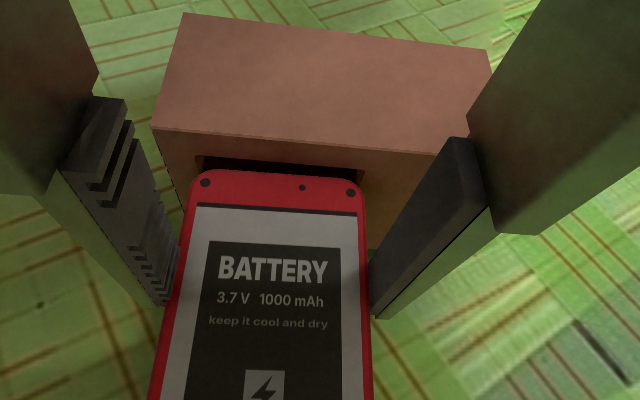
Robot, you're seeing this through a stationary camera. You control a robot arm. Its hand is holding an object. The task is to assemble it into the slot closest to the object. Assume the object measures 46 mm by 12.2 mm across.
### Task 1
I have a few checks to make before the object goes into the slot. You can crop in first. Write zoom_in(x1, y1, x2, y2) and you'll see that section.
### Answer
zoom_in(110, 70, 440, 400)
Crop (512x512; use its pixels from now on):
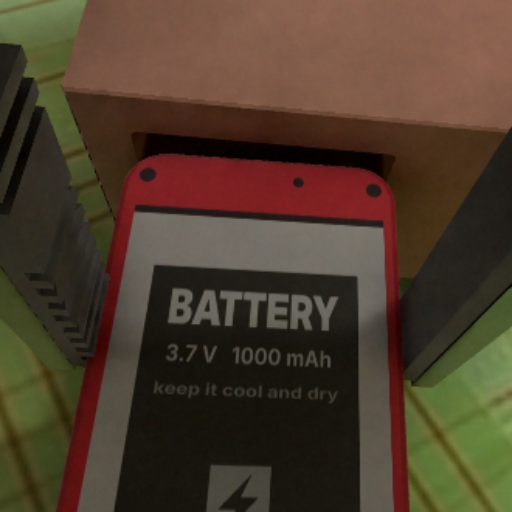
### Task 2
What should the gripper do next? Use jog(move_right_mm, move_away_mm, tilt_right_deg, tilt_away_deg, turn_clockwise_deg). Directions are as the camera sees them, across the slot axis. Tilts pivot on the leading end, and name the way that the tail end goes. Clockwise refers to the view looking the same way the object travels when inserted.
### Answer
jog(0.0, 0.2, 0, 0, 1)
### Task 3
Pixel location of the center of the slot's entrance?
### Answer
(264, 163)
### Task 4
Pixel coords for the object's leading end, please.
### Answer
(263, 176)
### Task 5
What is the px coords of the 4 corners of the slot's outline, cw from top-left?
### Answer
(129, 131), (397, 155), (382, 190), (140, 170)
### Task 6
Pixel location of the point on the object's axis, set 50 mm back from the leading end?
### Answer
(241, 478)
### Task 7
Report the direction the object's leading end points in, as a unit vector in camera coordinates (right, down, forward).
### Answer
[0.01, -0.87, 0.49]
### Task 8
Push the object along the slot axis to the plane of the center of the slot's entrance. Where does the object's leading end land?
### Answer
(264, 162)
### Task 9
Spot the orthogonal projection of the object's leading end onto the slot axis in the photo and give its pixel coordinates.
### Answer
(263, 176)
